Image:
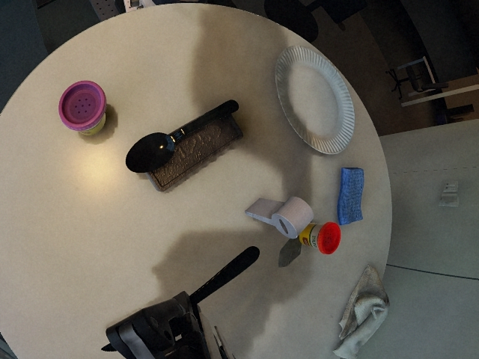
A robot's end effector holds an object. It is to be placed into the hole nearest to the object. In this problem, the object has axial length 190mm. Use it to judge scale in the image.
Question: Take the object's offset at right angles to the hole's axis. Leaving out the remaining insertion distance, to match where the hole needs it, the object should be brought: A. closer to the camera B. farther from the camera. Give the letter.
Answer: B

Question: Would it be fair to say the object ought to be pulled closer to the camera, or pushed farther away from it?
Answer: pushed

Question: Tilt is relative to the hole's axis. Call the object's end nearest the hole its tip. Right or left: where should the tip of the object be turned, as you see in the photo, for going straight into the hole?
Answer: left

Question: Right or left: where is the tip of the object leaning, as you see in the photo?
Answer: right
